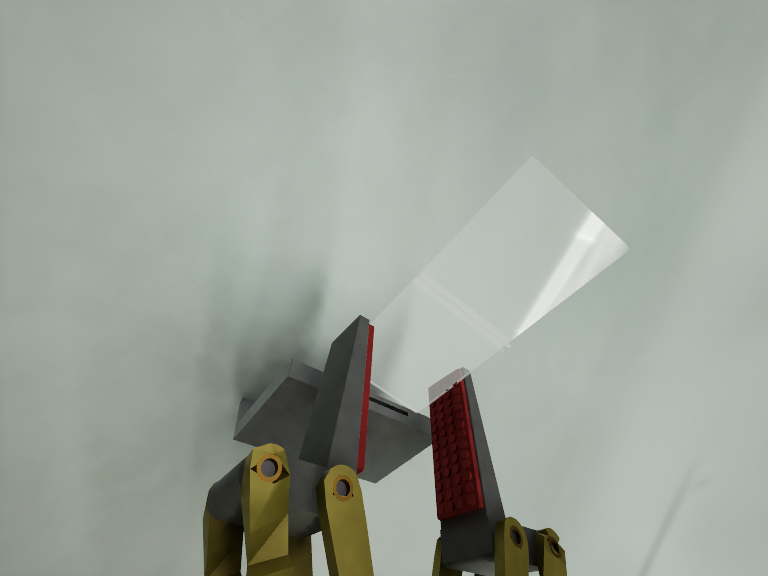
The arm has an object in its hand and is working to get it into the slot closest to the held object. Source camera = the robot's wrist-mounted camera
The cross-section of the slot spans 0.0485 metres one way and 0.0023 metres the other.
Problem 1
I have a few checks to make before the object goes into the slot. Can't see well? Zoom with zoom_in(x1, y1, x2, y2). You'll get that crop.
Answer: zoom_in(230, 160, 620, 550)
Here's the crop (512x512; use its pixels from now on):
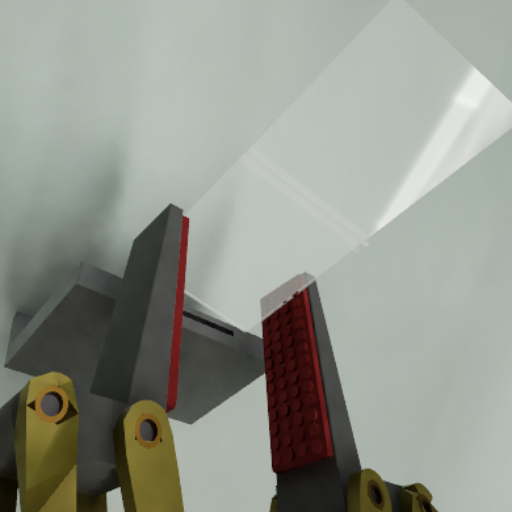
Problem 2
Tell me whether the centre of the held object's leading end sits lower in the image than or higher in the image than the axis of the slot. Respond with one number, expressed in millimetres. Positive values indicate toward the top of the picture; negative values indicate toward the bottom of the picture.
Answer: 0.6
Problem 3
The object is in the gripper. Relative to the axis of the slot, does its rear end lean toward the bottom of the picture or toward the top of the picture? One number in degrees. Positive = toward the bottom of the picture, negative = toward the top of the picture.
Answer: 0
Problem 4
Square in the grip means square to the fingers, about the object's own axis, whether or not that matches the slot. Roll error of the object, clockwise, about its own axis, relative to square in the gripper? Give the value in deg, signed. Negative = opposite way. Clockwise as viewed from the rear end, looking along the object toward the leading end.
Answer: 12
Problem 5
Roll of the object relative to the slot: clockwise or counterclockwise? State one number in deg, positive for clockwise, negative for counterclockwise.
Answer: 12
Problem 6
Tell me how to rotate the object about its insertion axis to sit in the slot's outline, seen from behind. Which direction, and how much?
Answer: Counterclockwise, 12 degrees
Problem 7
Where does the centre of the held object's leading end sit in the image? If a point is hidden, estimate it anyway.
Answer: (194,298)
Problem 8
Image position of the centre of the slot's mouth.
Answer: (181,312)
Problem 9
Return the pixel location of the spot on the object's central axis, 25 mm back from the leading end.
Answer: (239,257)
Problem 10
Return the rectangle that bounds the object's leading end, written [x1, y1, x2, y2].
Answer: [139, 260, 246, 333]
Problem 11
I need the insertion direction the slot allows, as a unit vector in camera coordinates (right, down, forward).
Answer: [-0.60, 0.66, 0.45]
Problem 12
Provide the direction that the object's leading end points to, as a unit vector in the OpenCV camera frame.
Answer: [-0.61, 0.66, 0.44]
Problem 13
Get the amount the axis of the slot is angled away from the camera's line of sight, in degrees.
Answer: 49
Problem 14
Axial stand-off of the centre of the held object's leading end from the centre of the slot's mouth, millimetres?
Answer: 7.4 mm
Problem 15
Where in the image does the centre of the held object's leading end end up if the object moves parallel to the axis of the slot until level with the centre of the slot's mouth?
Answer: (182,309)
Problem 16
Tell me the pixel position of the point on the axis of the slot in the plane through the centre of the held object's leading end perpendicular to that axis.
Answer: (193,301)
